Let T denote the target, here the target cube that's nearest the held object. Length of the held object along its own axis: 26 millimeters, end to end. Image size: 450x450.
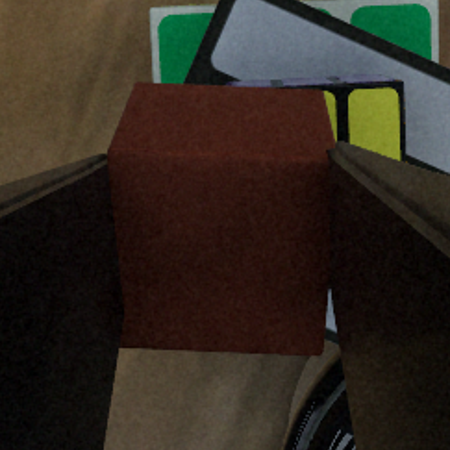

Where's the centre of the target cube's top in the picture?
(313, 179)
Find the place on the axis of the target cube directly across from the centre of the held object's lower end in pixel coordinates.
(318, 192)
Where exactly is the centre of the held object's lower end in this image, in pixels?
(225, 172)
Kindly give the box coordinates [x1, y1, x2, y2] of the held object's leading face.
[133, 80, 324, 258]
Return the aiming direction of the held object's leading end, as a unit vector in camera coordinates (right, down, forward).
[0.01, -0.37, 0.93]
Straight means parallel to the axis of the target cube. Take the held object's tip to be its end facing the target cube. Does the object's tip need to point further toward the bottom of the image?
Yes
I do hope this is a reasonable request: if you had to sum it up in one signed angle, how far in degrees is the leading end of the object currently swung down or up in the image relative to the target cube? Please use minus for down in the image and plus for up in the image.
+14.5°
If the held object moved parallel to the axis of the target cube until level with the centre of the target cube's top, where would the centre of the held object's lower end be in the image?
(229, 161)
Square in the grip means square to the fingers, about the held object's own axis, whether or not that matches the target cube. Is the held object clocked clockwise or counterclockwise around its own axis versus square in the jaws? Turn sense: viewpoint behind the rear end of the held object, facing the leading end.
Clockwise
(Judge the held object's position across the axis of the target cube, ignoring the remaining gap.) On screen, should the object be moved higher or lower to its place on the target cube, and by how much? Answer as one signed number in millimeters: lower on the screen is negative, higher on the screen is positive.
-3 mm
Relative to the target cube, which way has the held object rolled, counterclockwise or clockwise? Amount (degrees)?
5.6° clockwise
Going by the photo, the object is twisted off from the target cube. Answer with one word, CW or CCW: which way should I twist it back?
CCW
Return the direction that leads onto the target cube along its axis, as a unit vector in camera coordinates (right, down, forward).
[0.02, -0.13, 0.99]
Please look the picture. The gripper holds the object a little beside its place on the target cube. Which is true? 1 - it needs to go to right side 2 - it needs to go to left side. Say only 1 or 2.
1
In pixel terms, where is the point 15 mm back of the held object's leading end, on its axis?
(222, 218)
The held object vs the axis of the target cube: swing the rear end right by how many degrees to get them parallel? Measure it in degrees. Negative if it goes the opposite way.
-0.6
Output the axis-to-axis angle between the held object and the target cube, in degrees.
14.5
